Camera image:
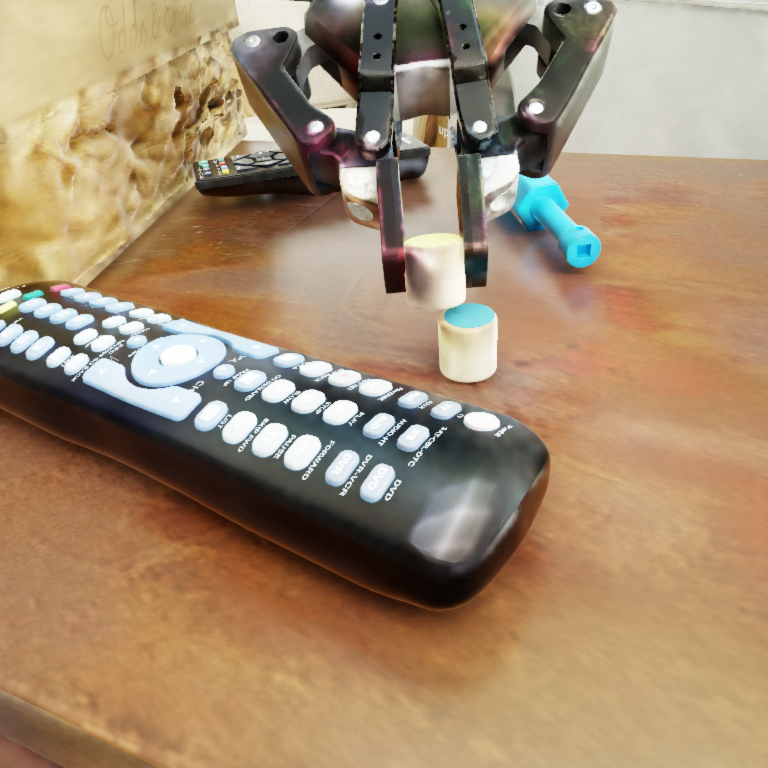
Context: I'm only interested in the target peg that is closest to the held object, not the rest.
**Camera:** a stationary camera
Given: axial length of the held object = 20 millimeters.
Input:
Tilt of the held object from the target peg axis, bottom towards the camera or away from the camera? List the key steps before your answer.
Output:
Bottom at [436, 301]
10 mm back along its center line: [434, 270]
If it were straight, that would be at [435, 271]
The difference has a component of 1.9 px away from the camera
At about 1.36 px/mm, that's 1.9 / 1.36 = 1.4 mm
Its rear end leans asin(1.4 / 10) = 8° that way, so its bottom points towards the camera
=> Towards

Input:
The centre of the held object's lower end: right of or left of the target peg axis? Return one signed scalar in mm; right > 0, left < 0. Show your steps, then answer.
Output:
Bottom at [436, 301], target peg at [467, 316]
Gap along the axis ≈ 2.5 mm
Pushed straight on, it lands at [436, 308]
Its miss has a component of 30.2 px left
Scale that way ≈ 3.24 px/mm
Offset = 30.2 / 3.24 = 9.3 mm
=> -9.3

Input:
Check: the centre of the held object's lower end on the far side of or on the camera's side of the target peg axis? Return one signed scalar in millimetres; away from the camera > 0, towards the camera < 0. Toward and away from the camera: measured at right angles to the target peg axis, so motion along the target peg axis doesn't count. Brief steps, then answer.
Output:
Bottom at [436, 301], target peg at [467, 316]
Gap along the axis ≈ 2.5 mm
Pushed straight on, it lands at [436, 308]
Its miss has a component of 8.7 px away from the camera
Scale that way ≈ 1.49 px/mm
Offset = 8.7 / 1.49 = 5.8 mm
=> 5.8

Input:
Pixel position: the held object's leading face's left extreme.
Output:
[407, 303]

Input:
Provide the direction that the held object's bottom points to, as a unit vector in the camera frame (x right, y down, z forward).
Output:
[0.09, 0.90, 0.42]

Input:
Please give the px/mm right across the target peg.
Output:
3.3

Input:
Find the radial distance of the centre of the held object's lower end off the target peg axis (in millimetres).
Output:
11.0
